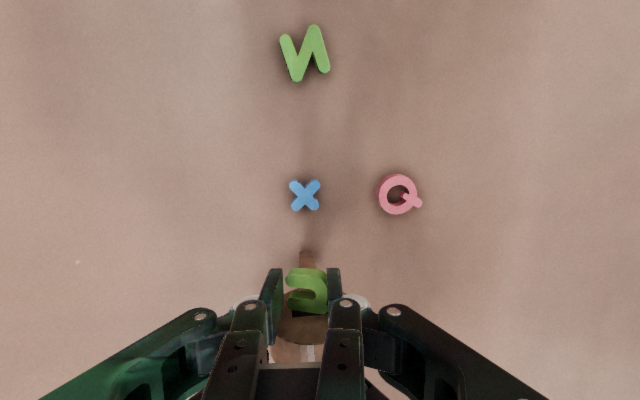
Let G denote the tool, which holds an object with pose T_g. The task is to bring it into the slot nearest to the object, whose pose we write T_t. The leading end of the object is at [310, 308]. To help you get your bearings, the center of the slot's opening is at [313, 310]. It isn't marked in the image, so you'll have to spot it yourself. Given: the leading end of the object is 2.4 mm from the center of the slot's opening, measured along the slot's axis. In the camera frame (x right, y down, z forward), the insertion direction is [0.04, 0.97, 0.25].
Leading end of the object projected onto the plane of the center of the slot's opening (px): [310, 312]
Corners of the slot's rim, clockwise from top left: [291, 307], [333, 303], [335, 313], [291, 317]
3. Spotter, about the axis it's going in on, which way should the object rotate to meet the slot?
Counterclockwise
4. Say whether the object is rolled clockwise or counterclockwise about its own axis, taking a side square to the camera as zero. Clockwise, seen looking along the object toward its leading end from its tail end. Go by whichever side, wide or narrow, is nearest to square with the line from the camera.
Clockwise
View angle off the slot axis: 54 degrees
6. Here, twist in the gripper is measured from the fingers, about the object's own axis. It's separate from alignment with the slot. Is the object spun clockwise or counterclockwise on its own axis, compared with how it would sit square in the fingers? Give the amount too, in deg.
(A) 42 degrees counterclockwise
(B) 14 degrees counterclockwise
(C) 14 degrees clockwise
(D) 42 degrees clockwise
C
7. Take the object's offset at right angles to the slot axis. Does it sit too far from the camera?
No.
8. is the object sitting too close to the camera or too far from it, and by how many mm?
too close to the camera, 1.7 mm
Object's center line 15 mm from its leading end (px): [308, 285]
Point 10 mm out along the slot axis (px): [312, 295]
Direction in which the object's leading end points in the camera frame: [0.07, 0.97, 0.23]
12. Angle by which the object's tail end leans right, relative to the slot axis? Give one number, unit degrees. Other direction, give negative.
-2
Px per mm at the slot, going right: 1.7
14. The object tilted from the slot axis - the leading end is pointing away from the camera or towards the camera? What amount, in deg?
1 degree towards
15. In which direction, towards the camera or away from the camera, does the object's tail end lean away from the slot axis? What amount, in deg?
1 degree away
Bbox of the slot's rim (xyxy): [291, 303, 335, 317]
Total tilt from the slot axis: 2 degrees
